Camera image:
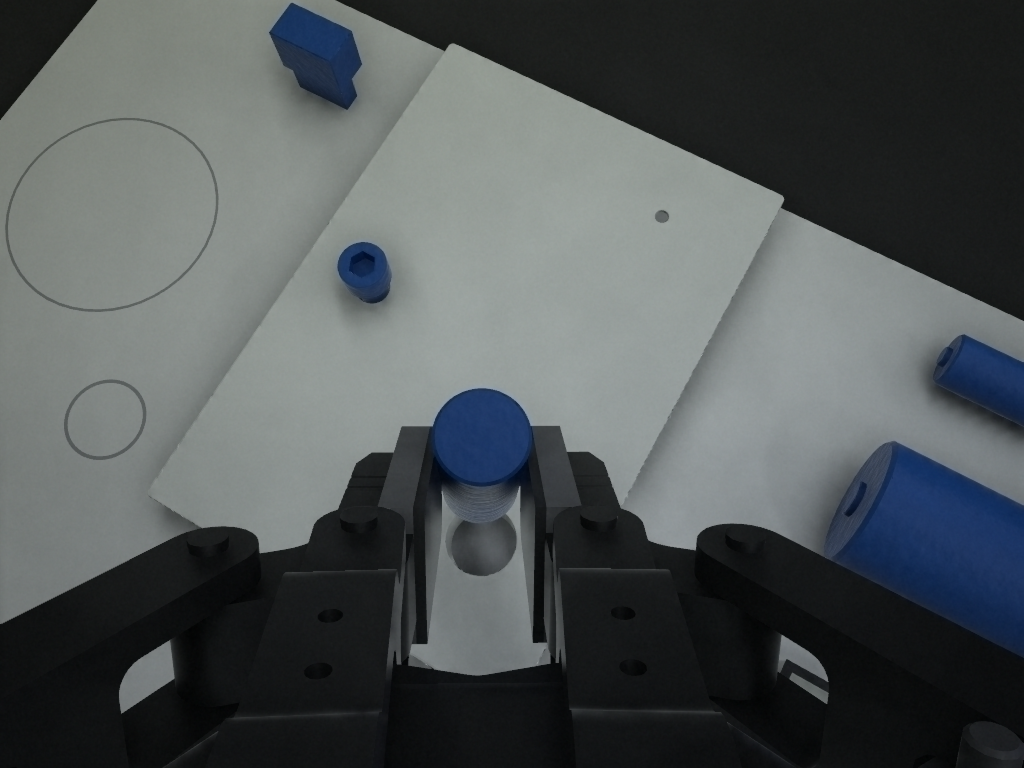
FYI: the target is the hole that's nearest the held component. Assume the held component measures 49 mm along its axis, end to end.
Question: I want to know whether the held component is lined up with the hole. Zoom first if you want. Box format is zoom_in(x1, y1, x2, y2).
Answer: zoom_in(350, 350, 600, 600)
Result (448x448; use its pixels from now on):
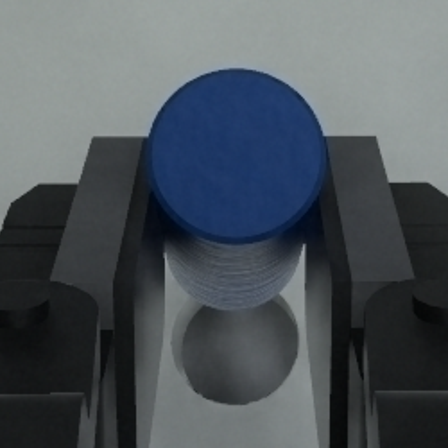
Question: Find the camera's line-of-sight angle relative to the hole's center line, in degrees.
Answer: 8°
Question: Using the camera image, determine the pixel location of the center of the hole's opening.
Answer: (234, 340)
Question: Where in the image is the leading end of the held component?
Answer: (233, 243)
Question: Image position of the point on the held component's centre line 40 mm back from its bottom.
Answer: (235, 173)
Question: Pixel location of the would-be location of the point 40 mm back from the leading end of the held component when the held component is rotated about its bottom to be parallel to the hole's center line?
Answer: (203, 166)
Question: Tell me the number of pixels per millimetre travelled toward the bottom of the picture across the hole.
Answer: 7.5
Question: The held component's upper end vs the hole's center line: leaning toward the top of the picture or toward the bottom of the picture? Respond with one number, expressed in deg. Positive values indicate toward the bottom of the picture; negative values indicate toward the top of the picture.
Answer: +1
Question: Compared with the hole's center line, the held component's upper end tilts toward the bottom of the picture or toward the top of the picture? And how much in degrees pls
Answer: down, 1°
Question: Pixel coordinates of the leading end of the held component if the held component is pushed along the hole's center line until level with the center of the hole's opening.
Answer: (248, 283)
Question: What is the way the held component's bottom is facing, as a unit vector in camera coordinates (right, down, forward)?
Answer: [-0.04, 0.27, 0.96]
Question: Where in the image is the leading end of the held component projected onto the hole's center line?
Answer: (216, 308)
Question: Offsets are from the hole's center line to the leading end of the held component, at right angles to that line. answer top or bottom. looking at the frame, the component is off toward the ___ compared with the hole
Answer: top
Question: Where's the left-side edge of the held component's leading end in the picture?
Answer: (165, 242)
